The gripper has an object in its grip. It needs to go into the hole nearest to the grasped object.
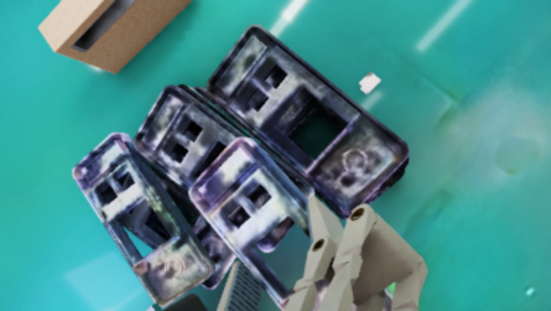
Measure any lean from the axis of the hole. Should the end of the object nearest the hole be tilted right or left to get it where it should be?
right
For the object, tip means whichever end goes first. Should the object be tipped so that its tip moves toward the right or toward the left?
Its tip should move toward the right.
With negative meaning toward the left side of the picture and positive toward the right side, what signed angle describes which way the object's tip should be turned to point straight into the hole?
+6°
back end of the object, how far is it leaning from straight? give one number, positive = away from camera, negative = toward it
-6°
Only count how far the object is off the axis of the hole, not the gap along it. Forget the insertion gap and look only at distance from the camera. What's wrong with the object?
Too close to the camera.
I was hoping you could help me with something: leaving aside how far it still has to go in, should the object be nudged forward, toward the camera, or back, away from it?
back
